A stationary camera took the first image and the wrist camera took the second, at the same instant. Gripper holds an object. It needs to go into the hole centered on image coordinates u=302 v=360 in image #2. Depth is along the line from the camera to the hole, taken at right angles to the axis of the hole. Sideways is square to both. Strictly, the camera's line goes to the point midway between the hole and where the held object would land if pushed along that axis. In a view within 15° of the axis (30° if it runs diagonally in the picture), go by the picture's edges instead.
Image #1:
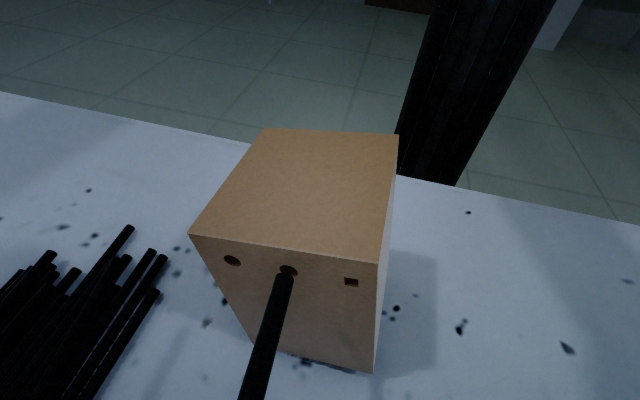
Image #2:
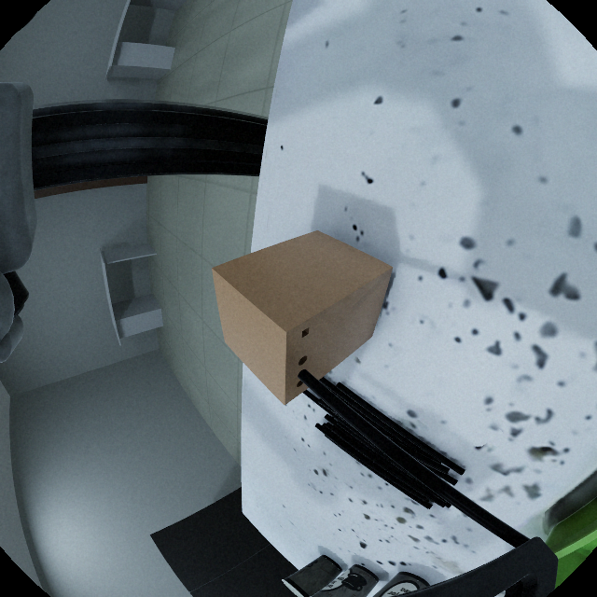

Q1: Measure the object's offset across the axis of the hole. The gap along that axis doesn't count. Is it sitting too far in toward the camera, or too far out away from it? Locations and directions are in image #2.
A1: Too far in toward the camera
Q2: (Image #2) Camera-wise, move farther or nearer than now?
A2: Farther
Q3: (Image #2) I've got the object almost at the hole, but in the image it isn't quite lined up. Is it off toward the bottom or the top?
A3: bottom
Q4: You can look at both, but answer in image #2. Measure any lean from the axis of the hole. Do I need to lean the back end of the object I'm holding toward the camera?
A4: No.
